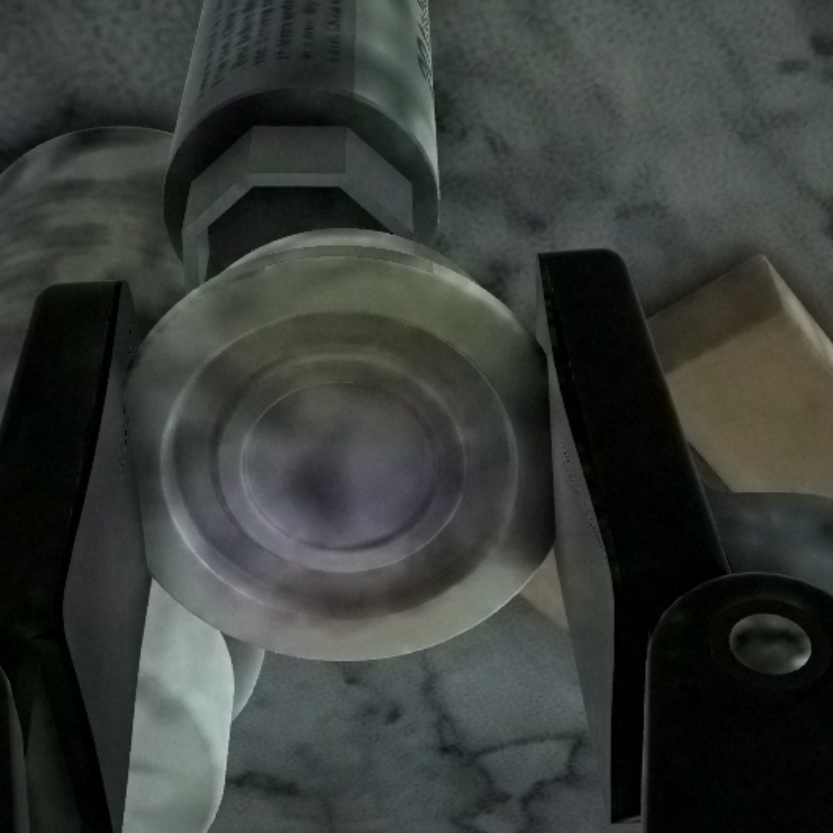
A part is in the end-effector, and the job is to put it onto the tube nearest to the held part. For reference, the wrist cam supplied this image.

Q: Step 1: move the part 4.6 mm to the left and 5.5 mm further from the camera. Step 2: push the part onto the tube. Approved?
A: Not yet. Swing the part's tail end 8° further from the camera, pivoting on its leading end. Then make that move, and push it straight on.
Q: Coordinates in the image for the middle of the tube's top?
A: [298, 272]
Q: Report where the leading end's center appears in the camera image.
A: [344, 386]
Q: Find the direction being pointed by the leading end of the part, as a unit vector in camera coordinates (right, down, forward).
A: [0.04, -0.38, 0.92]
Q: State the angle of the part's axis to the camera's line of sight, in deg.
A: 29°
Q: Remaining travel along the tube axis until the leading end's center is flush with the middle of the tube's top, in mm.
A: 24.5 mm
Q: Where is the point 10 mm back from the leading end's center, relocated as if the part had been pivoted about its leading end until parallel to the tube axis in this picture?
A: [341, 467]
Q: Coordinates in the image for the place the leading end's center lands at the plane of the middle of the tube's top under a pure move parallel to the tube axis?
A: [349, 226]
